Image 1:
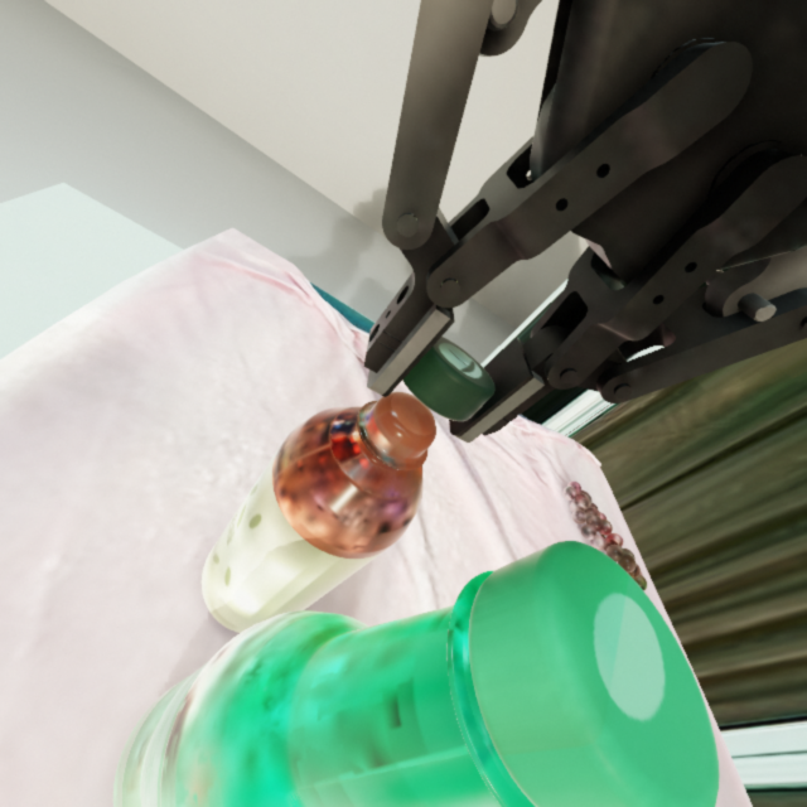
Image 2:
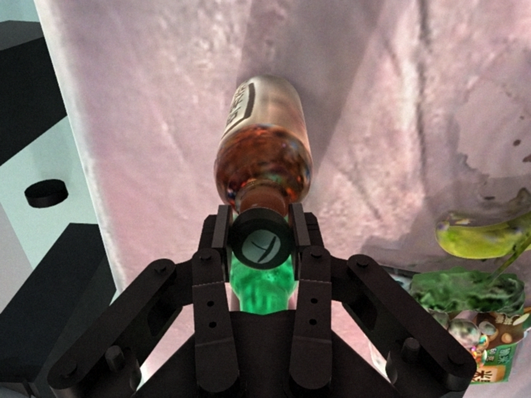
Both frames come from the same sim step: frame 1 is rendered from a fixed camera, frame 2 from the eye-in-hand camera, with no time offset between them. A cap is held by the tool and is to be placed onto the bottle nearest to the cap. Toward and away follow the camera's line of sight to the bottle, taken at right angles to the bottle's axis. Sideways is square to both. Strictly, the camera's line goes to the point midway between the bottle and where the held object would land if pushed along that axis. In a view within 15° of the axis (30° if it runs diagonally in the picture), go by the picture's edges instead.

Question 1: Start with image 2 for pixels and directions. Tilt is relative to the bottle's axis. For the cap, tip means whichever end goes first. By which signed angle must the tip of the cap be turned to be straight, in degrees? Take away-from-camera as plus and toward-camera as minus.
-8°

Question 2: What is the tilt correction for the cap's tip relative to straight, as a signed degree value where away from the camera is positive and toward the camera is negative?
-8°
